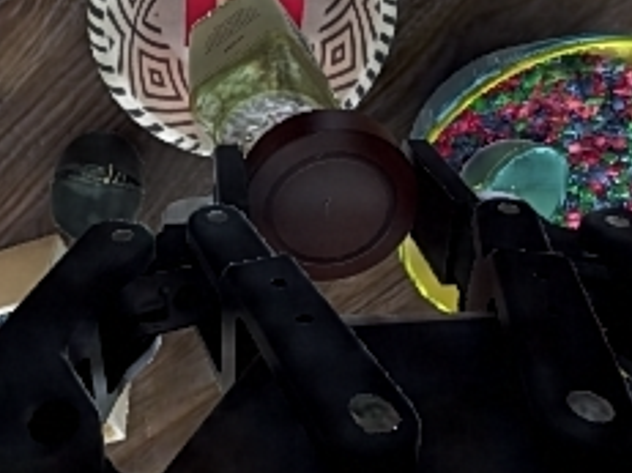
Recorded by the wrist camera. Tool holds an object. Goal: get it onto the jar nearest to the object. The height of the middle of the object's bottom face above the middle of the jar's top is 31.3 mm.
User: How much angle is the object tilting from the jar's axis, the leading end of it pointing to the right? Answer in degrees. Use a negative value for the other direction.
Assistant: 0
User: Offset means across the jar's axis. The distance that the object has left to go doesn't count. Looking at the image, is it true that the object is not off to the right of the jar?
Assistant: No
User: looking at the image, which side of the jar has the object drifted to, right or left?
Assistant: right
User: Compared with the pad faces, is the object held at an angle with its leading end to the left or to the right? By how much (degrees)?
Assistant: 0 degrees
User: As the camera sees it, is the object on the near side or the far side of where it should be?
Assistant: the near side
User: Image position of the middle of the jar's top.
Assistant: (276, 146)
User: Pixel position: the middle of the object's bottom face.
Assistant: (321, 185)
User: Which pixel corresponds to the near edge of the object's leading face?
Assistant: (300, 111)
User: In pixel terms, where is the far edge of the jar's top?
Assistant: (291, 195)
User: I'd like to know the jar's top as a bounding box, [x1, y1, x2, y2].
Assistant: [215, 90, 337, 198]
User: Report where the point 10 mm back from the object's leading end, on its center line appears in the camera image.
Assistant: (328, 206)
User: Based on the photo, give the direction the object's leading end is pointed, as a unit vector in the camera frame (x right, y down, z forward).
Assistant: [-0.03, -0.47, 0.88]
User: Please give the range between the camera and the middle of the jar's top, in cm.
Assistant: 19.6 cm
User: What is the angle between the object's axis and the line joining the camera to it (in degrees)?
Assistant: 34
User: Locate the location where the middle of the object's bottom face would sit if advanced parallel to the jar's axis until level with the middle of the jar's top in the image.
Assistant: (302, 131)
